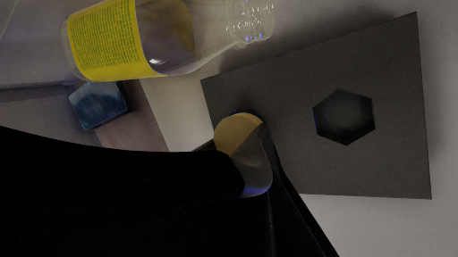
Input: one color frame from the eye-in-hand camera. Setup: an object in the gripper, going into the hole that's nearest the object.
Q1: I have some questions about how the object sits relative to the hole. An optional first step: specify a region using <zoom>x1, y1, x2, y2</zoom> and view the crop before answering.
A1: <zoom>190, 100, 290, 200</zoom>
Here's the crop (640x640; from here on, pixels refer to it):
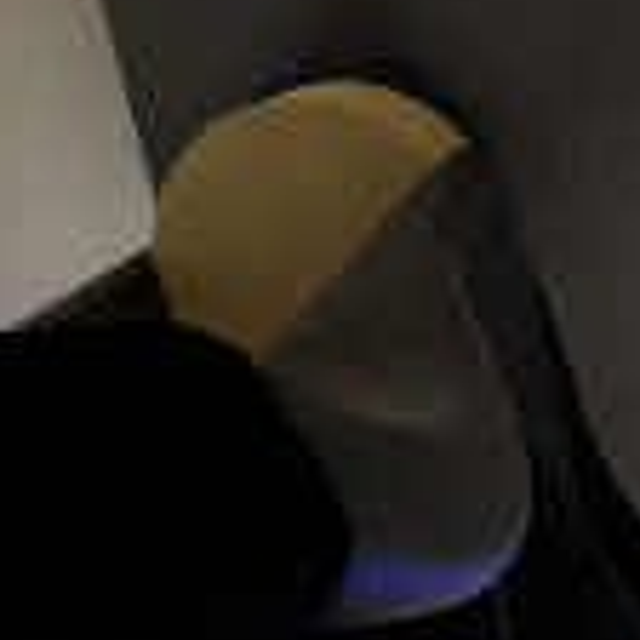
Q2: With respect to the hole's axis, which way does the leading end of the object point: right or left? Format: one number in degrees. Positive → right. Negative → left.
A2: -7
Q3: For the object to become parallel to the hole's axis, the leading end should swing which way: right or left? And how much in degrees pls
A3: Right, 7 degrees
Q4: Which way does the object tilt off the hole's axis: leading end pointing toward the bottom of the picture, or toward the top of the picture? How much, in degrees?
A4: Down, 7 degrees
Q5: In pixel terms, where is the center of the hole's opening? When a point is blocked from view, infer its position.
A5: x=358, y=196
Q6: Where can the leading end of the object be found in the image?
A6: x=347, y=237
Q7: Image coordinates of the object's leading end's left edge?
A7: x=204, y=216
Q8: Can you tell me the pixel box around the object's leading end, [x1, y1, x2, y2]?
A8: [203, 81, 504, 387]
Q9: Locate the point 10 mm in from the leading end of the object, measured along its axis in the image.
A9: x=316, y=260
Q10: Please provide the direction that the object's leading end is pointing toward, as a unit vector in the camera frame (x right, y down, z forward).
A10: [0.36, -0.18, 0.91]
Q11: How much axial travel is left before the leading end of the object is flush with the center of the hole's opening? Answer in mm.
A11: 12.3 mm
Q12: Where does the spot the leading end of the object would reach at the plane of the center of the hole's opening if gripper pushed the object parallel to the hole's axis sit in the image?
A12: x=394, y=202
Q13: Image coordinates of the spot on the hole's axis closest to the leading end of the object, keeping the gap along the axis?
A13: x=309, y=230
